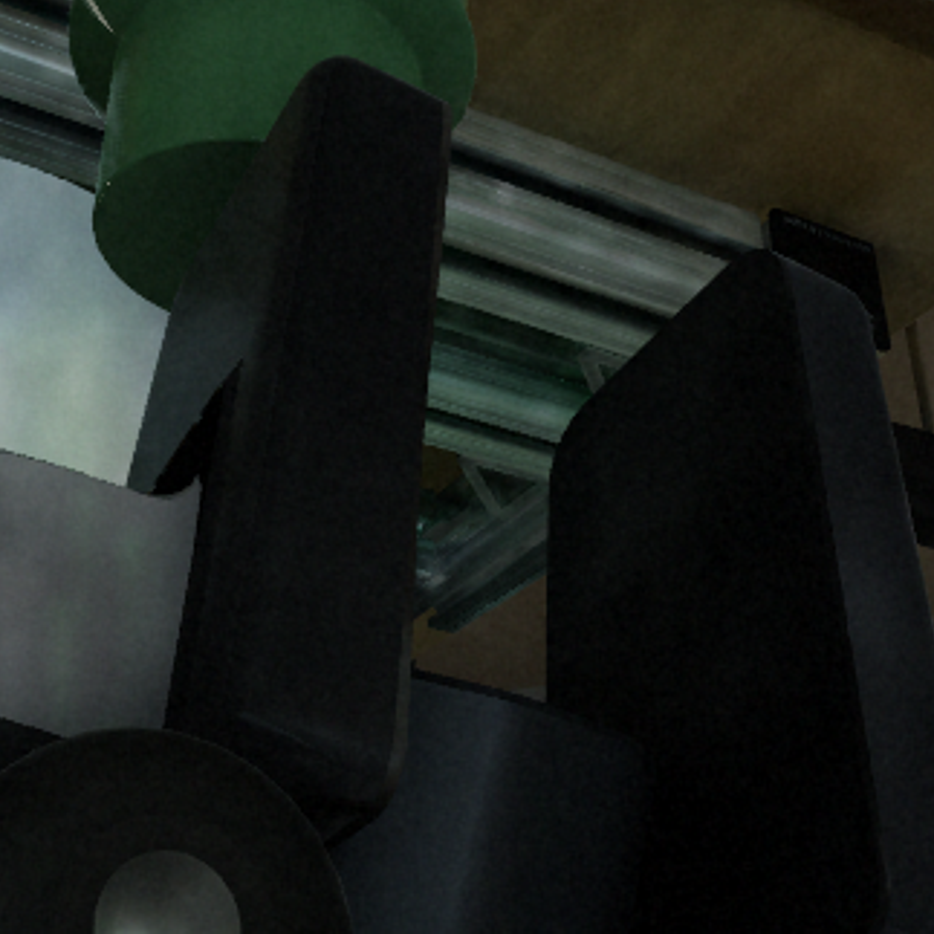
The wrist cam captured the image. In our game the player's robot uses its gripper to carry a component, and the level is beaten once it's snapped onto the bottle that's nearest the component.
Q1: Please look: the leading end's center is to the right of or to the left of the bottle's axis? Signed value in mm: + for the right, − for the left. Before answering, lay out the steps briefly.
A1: Leading end at [429, 711], bottle at [251, 247]
Gap along the axis ≈ 30.6 mm
Pushed straight on, it lands at [442, 220]
Its miss has a component of 188.7 px to the right
Scale that way ≈ 16.19 px/mm
Offset = 188.7 / 16.19 = 11.7 mm
Answer: 11.7
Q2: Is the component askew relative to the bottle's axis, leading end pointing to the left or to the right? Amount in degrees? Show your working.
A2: Leading end at [429, 711]
10 mm back along its center line: [383, 922]
If it were straight, that would be at [423, 925]
The difference has a component of 36.9 px to the left
At about 21.71 px/mm, that's 36.9 / 21.71 = 1.7 mm
Its back end leans asin(1.7 / 10) = 10° that way, so its leading end points to the right
Answer: right, 10°
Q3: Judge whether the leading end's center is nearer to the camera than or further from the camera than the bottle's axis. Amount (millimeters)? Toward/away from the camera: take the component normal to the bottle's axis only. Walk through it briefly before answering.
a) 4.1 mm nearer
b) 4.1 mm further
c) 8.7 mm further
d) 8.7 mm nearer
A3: Leading end at [429, 711], bottle at [251, 247]
Gap along the axis ≈ 30.6 mm
Pushed straight on, it lands at [442, 220]
Its miss has a component of 41.1 px nearer to the camera
Scale that way ≈ 10.02 px/mm
Offset = 41.1 / 10.02 = 4.1 mm
Answer: a
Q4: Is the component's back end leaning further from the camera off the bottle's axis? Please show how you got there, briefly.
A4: If it were straight, the component would be seen about 72° from end-on
It's seen about 82° from end-on
Its back end leans 82 - 72 = 10° further from the camera, so its leading end points nearer to the camera
Answer: yes
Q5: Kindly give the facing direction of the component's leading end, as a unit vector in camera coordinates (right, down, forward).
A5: [0.23, -0.91, 0.34]
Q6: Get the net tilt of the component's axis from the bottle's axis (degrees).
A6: 14°
